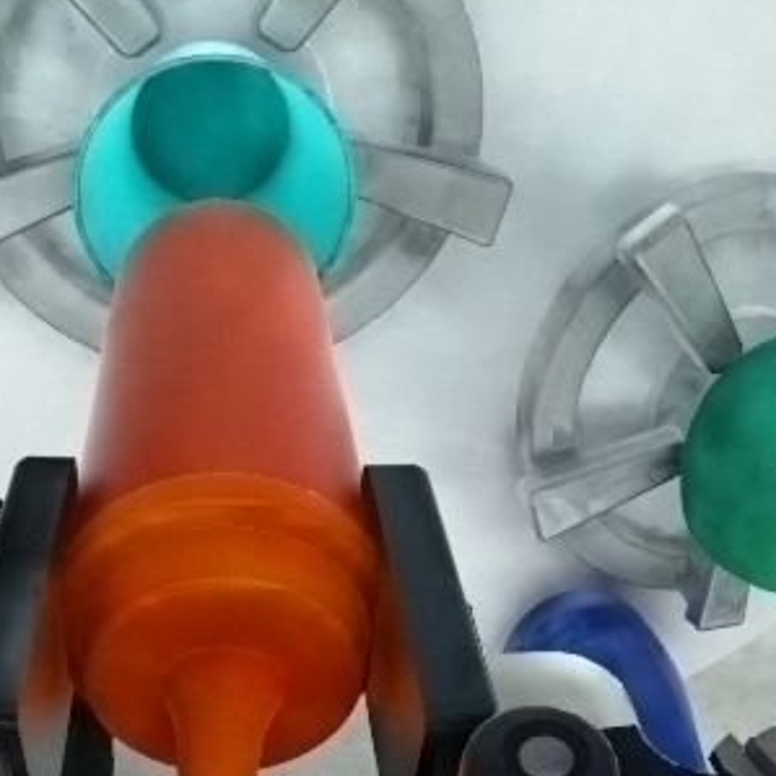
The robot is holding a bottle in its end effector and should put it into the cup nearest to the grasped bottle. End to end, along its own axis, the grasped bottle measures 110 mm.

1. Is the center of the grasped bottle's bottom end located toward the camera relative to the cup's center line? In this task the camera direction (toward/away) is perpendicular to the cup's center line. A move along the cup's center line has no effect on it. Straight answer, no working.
no
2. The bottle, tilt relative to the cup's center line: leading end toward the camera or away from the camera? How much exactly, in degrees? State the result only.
0°
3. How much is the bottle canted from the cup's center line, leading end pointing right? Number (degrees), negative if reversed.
-1
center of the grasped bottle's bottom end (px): [217, 294]
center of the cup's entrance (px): [214, 196]
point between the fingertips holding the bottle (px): [222, 532]
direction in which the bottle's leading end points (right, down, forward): [-0.10, -0.35, 0.93]
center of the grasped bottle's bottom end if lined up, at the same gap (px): [214, 199]
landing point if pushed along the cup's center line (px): [216, 290]
